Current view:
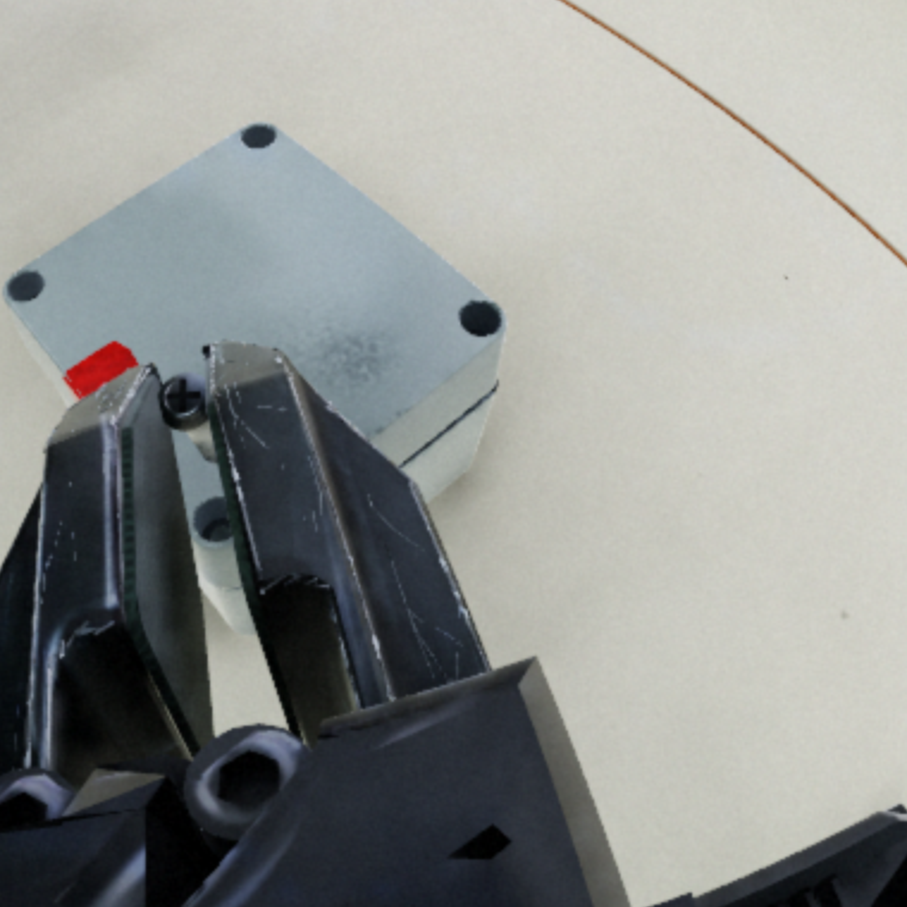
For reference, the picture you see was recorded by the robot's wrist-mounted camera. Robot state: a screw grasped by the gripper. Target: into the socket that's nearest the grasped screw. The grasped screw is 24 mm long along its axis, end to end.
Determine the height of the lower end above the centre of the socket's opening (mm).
25.7 mm
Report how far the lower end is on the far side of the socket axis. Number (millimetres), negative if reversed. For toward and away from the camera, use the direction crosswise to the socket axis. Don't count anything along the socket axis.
-1.1
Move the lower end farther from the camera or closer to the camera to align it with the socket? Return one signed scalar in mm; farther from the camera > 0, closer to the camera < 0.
1.1
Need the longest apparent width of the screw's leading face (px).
30 px
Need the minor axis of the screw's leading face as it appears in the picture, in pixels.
28 px
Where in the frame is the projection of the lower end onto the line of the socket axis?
[196, 450]
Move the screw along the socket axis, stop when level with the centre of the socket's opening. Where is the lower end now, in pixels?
[234, 519]
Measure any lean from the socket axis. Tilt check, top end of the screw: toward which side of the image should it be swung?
Right
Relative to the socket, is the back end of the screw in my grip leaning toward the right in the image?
No
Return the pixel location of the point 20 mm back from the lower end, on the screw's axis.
[189, 406]
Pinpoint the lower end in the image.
[217, 451]
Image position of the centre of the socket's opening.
[217, 518]
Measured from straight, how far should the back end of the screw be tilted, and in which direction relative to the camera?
9.4°, away from the camera
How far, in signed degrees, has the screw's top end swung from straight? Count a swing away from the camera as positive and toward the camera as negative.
-9.4°
